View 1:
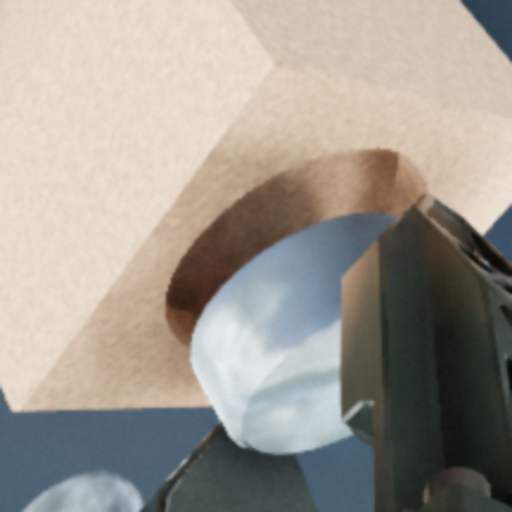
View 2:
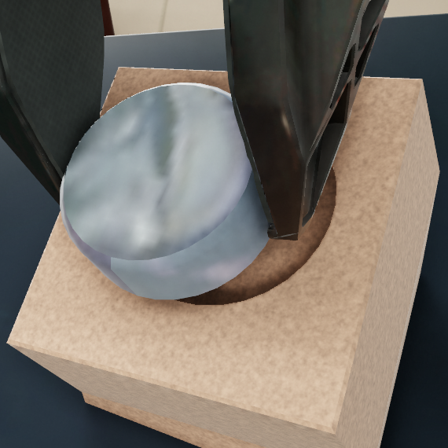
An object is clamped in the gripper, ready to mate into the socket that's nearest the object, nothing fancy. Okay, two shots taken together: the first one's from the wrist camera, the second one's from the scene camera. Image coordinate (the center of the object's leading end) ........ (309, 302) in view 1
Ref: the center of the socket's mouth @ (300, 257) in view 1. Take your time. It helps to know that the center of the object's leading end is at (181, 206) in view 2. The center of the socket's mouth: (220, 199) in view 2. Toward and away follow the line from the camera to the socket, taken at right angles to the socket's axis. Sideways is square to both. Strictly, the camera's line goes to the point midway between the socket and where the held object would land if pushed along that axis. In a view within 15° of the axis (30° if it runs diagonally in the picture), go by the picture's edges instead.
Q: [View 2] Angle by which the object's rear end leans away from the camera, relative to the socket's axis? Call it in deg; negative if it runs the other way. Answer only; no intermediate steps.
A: 1

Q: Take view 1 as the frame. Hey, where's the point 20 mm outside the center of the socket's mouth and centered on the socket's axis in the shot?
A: (374, 369)

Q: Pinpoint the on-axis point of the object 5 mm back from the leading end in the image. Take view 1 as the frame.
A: (325, 329)

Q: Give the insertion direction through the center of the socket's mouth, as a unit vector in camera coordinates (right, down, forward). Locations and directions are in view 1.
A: [-0.49, -0.73, 0.47]

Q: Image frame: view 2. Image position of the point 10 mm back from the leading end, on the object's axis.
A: (161, 178)

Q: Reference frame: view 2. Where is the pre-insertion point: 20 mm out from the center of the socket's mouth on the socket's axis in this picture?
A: (183, 141)

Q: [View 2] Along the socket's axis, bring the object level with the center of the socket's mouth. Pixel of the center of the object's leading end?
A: (187, 214)

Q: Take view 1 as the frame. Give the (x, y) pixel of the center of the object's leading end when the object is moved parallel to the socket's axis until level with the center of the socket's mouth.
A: (297, 285)

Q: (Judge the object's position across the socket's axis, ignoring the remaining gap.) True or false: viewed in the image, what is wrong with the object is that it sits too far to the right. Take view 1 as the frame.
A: False
